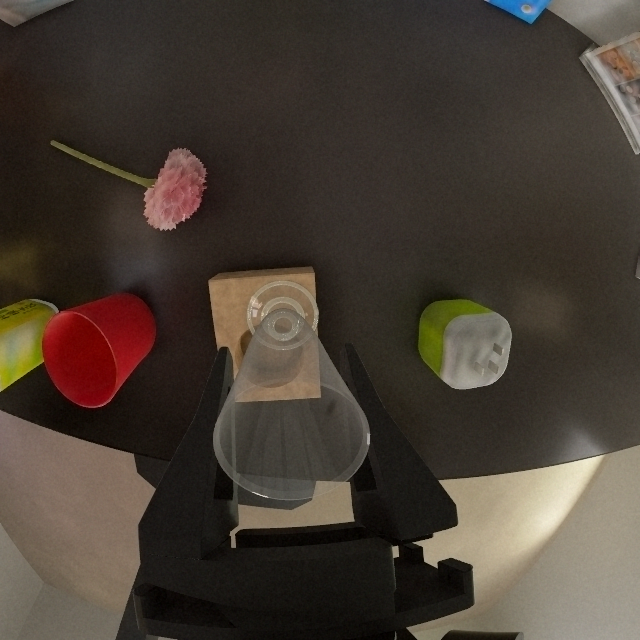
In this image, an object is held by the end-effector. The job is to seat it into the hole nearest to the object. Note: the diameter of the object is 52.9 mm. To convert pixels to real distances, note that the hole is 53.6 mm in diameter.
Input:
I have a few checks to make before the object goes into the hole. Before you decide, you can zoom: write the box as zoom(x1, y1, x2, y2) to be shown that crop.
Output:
zoom(100, 190, 440, 530)
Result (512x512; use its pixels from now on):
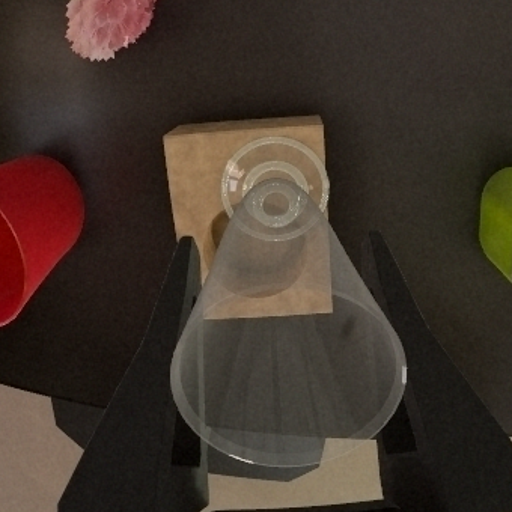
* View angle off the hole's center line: 23°
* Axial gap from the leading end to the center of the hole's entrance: 1.8 mm
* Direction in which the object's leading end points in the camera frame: [-0.13, -0.28, 0.95]
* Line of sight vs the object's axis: 15°
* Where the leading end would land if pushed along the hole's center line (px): (275, 188)

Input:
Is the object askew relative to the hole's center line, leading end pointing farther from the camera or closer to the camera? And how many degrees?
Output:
Farther, 1°
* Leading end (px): (274, 189)
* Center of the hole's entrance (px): (254, 251)

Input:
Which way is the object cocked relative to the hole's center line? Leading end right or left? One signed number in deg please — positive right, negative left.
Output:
-3

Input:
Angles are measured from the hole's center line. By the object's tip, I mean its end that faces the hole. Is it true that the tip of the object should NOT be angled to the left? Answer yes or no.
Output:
yes

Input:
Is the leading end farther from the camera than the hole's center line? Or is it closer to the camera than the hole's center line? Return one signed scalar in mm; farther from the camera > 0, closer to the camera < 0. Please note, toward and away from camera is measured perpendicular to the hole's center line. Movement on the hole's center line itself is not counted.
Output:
-34.6
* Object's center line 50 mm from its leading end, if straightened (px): (270, 224)
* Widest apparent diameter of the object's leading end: 109 px
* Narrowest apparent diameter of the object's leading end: 105 px

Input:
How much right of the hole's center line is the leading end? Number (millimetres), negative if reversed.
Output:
4.8

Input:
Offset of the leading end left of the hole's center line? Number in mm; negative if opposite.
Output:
-4.8
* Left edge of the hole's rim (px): (203, 242)
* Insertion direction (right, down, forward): [-0.07, -0.28, 0.96]
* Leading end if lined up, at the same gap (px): (254, 252)
